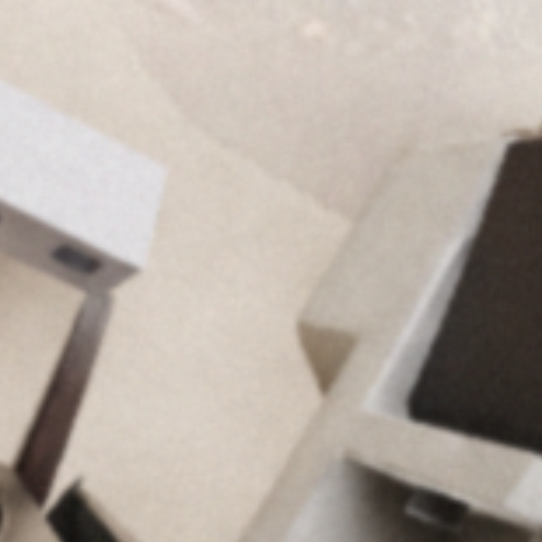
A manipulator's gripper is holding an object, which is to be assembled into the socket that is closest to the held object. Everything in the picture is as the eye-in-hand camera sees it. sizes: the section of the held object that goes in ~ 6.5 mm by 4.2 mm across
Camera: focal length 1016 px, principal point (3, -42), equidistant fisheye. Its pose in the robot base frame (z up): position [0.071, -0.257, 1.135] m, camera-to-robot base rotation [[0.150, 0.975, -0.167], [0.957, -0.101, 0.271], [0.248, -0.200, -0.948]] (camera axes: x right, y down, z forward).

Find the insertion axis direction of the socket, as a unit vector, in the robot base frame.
[-0.72, 0.52, -0.46]

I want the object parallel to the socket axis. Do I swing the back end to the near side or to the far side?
near side

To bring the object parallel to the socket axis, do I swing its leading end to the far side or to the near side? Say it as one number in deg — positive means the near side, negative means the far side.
-13

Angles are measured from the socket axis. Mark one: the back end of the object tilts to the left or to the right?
left

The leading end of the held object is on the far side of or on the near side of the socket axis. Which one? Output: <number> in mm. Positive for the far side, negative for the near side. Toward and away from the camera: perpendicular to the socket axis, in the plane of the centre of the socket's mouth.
-1.8

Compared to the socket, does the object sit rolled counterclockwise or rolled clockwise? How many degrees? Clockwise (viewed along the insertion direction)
Unclear from this view: probably between 2 deg clockwise and 48 deg counterclockwise. I'd look again from closer, or from another side.

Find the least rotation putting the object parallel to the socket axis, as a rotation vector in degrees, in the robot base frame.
[-8, -11, 0]

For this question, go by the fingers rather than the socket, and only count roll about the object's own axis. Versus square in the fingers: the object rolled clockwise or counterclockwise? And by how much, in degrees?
Hard to tell from this view: probably between 2 deg clockwise and 48 deg counterclockwise. A closer look or another angle would help.

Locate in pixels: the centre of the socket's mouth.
(76, 260)

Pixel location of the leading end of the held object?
(102, 290)

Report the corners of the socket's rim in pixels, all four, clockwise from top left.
(46, 256), (64, 243), (106, 263), (87, 276)

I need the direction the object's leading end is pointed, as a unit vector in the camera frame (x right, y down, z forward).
[0.37, -0.78, 0.51]

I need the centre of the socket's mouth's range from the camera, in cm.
21.1 cm

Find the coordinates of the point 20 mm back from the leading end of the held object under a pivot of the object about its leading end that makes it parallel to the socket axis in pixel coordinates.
(79, 379)

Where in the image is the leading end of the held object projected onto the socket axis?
(68, 286)

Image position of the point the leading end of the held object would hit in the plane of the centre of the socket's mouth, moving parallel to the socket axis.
(109, 264)
